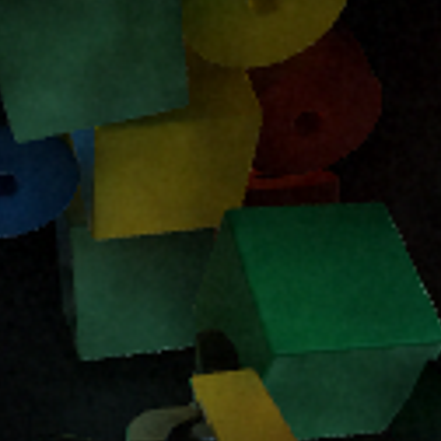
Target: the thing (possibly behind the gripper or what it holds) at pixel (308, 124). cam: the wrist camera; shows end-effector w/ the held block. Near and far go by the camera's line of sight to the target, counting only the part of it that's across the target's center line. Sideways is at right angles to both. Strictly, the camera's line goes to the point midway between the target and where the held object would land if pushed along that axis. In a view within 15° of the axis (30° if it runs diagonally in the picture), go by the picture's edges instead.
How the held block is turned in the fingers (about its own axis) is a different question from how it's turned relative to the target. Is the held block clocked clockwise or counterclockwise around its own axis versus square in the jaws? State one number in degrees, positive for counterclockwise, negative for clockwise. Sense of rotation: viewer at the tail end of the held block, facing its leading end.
-9
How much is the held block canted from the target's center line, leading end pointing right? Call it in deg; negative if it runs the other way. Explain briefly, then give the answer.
Leading end at (283, 257)
30 mm back along its center line: (331, 390)
If it were straight, that would be at (333, 391)
The difference has a component of 1.3 px left
At about 5.8 px/mm, that's 1.3 / 5.8 = 0.2 mm
Its tail end leans asin(0.2 / 30) = 0° that way
So: 0
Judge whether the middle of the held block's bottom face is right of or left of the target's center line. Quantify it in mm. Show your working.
Leading end at (283, 257), target at (308, 124)
Gap along the axis ≈ 26.9 mm
Pushed straight on, it lands at (246, 159)
Its miss has a component of 70.6 px left
Scale that way ≈ 4.85 px/mm
Offset = 70.6 / 4.85 = 14.6 mm
So: 14.6 mm left
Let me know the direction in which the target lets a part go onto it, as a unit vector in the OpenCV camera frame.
[-0.19, -0.77, 0.60]
